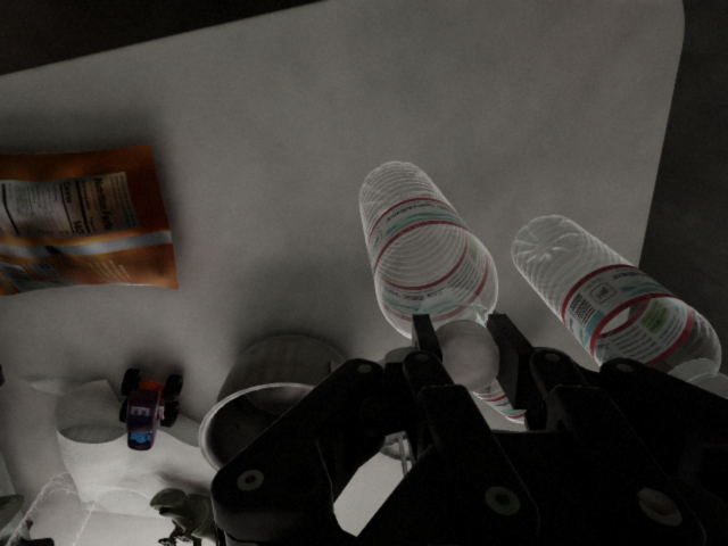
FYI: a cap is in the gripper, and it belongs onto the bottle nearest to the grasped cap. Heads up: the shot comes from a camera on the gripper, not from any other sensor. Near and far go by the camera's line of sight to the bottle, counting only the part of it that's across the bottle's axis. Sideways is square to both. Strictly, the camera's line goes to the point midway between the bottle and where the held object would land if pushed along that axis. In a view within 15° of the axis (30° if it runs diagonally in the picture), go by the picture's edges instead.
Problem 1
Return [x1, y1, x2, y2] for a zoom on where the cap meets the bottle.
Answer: [390, 280, 540, 430]
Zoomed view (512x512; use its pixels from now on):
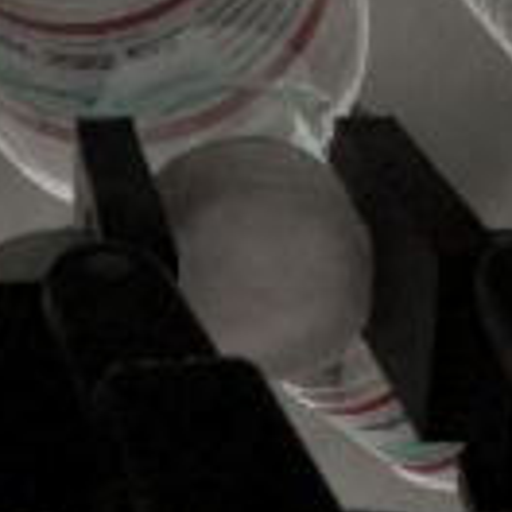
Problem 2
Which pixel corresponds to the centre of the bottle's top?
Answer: (222, 168)
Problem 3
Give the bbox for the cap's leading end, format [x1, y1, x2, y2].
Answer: [126, 136, 356, 338]
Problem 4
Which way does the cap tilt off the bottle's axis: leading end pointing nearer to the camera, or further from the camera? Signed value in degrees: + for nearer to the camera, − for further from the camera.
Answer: -14.5
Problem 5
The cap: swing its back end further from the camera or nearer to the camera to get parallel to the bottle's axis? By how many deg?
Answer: 14.5° further
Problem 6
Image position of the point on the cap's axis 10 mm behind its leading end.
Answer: (258, 283)
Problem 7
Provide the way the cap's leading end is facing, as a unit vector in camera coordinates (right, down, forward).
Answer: [0.04, -0.30, 0.95]
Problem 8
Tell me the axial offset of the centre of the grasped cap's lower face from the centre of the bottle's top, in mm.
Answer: 13
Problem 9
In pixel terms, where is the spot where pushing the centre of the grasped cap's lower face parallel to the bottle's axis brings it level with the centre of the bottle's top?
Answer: (210, 173)
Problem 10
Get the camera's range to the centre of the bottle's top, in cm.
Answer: 17.5 cm
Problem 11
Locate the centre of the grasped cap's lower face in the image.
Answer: (240, 239)
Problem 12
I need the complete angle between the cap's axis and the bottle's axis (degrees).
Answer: 14.5
